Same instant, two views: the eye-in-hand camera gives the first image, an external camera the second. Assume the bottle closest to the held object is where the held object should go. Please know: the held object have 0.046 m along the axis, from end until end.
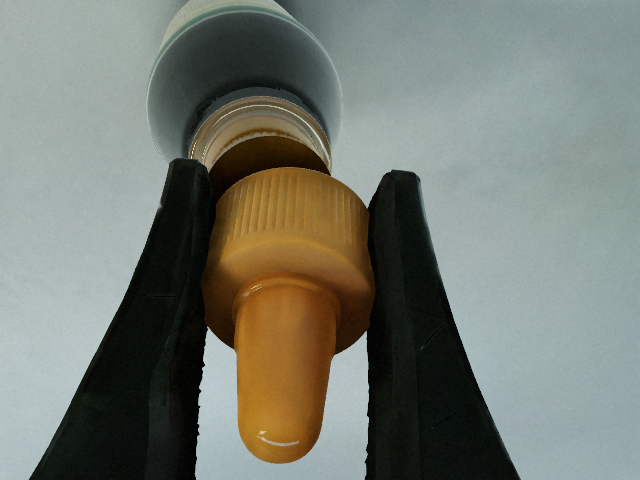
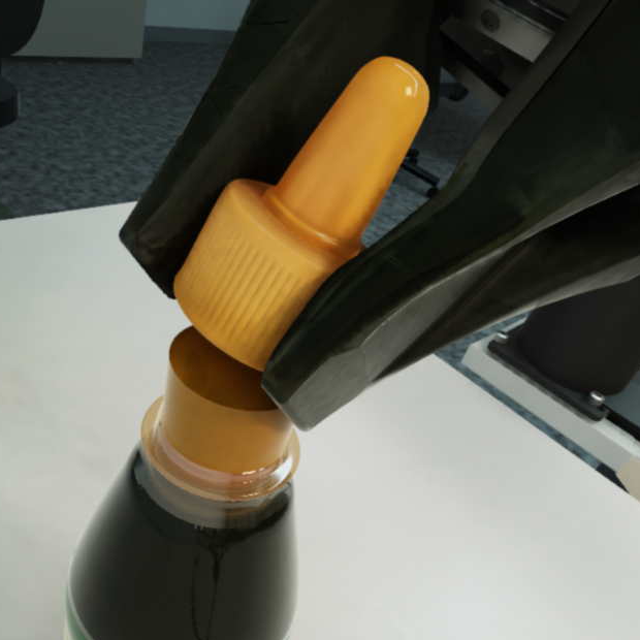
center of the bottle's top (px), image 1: [269, 200]
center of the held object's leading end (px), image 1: [291, 234]
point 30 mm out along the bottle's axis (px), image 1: [288, 275]
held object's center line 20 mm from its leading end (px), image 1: [287, 311]
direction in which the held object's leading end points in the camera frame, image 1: [0.01, -0.64, 0.77]
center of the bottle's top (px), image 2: [241, 361]
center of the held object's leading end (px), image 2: [251, 321]
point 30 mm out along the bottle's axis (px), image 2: [282, 199]
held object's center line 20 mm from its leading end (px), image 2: [310, 225]
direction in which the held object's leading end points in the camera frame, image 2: [-0.47, 0.71, 0.52]
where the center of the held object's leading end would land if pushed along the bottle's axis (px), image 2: [246, 341]
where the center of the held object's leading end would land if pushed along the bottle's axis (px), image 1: [288, 224]
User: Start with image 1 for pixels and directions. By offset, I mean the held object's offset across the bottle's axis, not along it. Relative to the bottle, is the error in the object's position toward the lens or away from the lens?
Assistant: Away from the lens
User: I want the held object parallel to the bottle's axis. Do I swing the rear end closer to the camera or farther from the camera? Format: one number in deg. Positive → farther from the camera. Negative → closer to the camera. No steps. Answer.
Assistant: -12
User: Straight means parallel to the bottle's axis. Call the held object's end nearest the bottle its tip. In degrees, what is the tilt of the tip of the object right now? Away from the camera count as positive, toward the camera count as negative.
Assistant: -12°
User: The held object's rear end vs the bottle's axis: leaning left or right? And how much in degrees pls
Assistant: 12° left
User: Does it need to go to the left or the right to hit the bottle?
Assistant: left
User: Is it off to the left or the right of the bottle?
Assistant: right
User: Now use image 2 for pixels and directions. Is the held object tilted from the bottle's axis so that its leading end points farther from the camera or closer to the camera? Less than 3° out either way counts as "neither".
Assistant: closer
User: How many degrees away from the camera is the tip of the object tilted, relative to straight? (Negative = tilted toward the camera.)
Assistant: -6°
